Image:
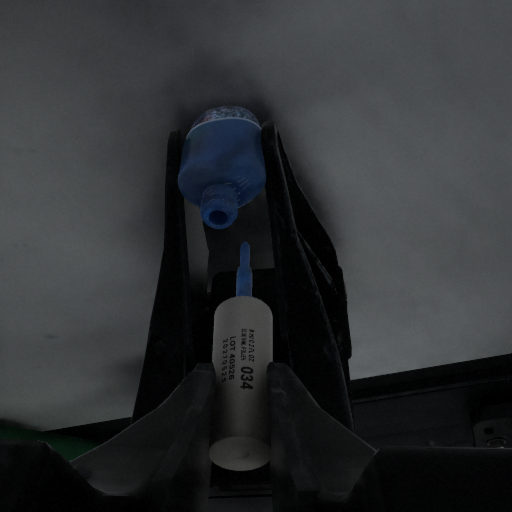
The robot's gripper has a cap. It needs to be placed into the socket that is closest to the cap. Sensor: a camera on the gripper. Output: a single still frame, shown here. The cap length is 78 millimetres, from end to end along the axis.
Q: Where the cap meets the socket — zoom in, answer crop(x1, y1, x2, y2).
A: crop(170, 170, 330, 330)
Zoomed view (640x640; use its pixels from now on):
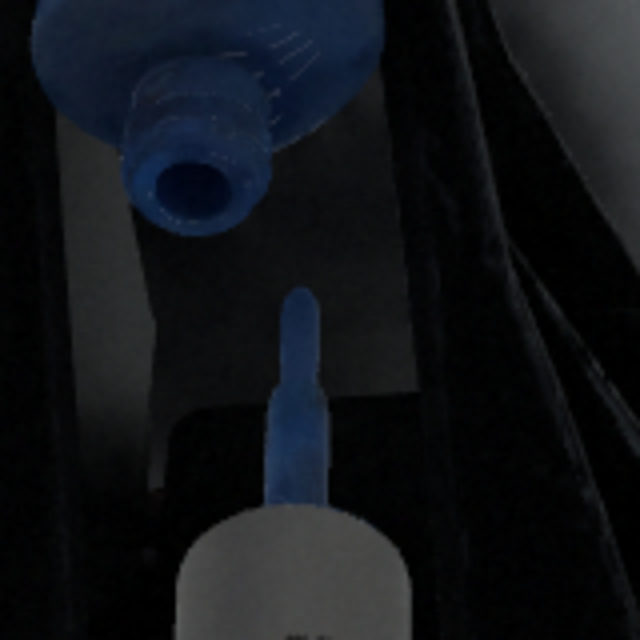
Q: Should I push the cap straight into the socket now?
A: No. Tilt the cap's back end 8° away from the viewer, pivoting on its leading end. Move the cap 9.4 mm to the left and 5.5 mm toward the viewer. Then guide it straight in.
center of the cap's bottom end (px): (300, 293)
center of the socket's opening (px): (193, 191)
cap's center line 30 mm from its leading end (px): (294, 545)
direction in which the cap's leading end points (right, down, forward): [0.00, -0.63, 0.77]
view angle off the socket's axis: 43°
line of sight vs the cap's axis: 38°
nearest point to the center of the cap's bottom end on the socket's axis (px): (189, 239)
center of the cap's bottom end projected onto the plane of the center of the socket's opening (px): (302, 244)
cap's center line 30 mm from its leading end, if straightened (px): (293, 580)
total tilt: 8°
